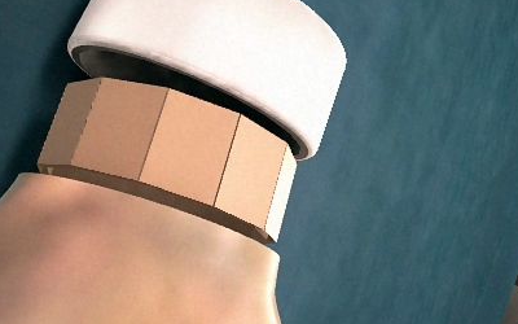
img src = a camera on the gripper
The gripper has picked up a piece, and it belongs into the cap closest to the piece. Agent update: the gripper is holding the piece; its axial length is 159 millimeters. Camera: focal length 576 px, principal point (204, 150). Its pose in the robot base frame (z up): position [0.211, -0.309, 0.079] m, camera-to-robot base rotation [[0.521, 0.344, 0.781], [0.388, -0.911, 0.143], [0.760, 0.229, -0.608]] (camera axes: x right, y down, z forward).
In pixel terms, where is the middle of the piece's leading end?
(179, 132)
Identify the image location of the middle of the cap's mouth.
(189, 108)
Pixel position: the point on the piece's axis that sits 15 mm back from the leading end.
(149, 229)
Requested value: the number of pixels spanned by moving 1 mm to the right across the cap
6.4
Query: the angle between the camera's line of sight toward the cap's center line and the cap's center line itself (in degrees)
79
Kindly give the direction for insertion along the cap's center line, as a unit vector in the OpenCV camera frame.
[0.39, -0.91, 0.14]
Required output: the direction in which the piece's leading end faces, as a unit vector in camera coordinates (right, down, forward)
[0.28, -0.93, 0.25]
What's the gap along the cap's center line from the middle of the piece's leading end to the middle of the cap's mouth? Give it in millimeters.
5 mm
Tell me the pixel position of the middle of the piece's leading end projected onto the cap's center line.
(177, 135)
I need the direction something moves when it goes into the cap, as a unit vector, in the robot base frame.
[0.00, 1.00, 0.00]
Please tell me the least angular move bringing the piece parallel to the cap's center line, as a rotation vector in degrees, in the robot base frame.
[9, 0, 1]
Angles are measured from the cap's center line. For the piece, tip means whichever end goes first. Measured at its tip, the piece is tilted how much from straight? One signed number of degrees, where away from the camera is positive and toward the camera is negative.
+7°
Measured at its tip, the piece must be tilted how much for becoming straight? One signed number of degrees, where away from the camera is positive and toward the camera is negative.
-7°
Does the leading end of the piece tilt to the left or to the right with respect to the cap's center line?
left
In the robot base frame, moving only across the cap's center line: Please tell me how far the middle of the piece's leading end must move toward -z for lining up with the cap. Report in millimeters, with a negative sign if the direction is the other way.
3
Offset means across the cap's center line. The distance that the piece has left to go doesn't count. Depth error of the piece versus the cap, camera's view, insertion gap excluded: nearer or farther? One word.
nearer
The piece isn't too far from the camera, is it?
No, it isn't.
